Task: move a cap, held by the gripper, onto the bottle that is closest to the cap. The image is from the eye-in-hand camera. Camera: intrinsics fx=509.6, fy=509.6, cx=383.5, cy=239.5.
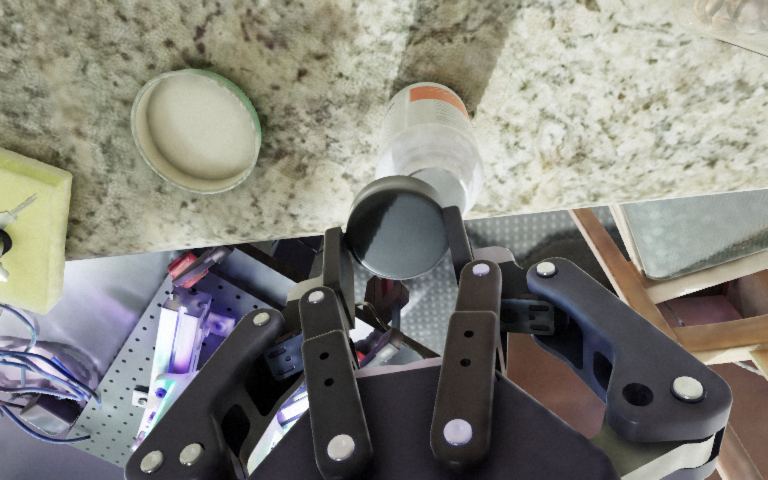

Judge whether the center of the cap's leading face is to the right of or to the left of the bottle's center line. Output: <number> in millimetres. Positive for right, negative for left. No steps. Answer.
-13.7
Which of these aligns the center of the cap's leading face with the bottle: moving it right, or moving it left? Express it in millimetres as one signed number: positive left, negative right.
-13.7
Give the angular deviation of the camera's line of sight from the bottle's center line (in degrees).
26.8°
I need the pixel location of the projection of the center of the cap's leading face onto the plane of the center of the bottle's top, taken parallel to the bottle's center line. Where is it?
(399,205)
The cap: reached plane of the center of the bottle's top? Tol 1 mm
No
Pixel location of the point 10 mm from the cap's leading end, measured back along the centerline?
(398,233)
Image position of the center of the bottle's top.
(431,202)
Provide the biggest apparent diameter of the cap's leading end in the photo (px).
100 px
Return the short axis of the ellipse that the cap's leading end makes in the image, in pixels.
87 px
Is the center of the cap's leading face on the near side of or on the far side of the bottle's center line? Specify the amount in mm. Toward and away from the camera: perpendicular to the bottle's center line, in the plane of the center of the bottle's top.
Far side, 1.0 mm
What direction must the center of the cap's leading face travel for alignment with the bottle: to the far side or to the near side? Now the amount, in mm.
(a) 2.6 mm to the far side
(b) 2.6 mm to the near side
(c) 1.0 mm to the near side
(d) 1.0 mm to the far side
c
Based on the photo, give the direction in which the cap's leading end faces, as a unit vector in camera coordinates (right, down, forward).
[0.03, -0.51, 0.86]
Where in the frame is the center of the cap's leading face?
(398,220)
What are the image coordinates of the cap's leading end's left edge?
(348,222)
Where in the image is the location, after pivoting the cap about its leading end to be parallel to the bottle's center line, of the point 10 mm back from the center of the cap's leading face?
(398,233)
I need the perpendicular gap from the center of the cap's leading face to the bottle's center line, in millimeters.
13.8 mm
